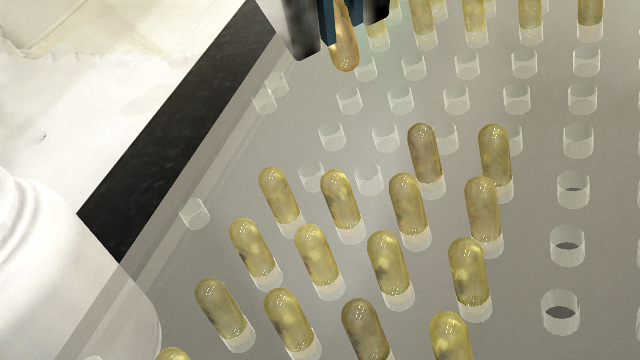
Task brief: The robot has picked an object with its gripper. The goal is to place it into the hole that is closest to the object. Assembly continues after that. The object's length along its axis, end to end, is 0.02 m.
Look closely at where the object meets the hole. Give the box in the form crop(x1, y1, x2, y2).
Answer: crop(250, 10, 480, 240)
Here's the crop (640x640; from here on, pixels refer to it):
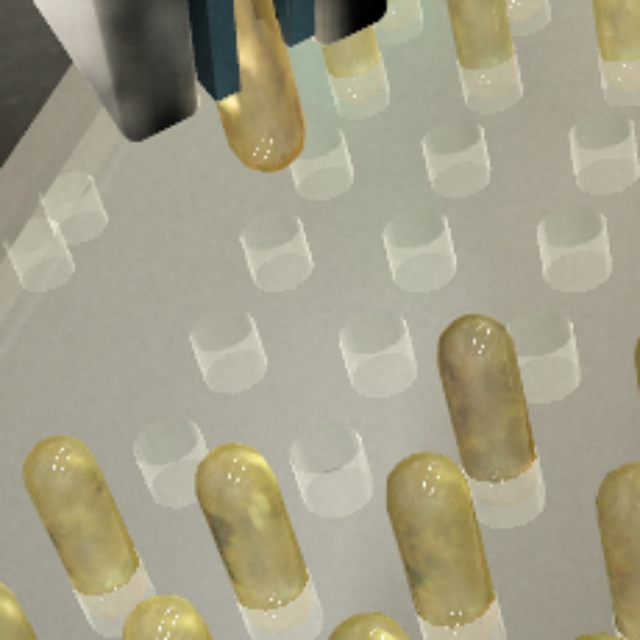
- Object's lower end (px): (276, 163)
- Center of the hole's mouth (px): (324, 448)
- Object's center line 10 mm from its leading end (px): (245, 59)
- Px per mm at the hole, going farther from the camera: 7.6
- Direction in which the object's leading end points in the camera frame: [0.26, 0.64, 0.72]
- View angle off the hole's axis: 48°
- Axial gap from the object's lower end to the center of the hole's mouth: 0.0263 m
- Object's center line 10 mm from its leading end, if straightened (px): (243, 52)
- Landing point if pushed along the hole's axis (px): (348, 408)

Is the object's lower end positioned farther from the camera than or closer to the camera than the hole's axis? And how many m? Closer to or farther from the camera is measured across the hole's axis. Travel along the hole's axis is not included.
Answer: 0.0041 m farther

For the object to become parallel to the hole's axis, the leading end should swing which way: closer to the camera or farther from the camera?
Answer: Closer
